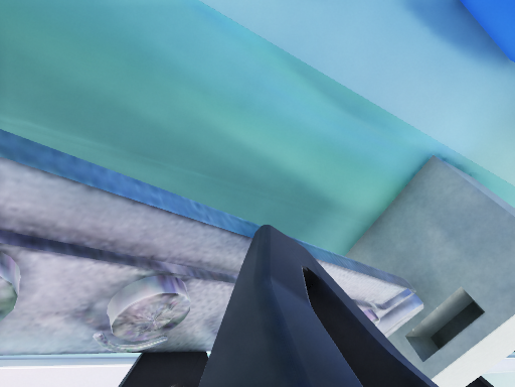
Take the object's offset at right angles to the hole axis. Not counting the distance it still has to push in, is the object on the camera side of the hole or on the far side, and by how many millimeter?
On the far side, 11 mm.
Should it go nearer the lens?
Yes
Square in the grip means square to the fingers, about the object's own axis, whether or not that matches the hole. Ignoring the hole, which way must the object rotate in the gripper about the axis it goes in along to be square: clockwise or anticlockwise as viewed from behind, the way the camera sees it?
clockwise
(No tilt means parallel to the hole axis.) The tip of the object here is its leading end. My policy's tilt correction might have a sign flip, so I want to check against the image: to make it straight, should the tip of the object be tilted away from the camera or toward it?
The tip should be tilted toward the camera.
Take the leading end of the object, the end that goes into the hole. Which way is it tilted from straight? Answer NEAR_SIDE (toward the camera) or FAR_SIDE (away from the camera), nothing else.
FAR_SIDE
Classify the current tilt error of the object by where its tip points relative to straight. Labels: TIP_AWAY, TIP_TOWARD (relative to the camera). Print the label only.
TIP_AWAY
